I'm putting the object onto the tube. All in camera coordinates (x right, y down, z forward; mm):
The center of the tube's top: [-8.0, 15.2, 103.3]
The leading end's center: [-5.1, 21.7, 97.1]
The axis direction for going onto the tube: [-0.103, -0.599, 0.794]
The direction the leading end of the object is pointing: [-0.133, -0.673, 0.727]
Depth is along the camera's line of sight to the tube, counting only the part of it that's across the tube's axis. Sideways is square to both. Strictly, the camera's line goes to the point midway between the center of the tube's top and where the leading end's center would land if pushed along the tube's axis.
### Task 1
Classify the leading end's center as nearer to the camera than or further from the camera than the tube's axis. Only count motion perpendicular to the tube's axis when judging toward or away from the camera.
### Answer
further
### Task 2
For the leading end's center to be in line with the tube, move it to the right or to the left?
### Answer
left
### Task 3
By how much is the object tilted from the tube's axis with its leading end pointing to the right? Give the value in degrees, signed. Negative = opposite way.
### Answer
-2
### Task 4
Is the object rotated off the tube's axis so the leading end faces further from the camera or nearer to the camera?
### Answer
nearer
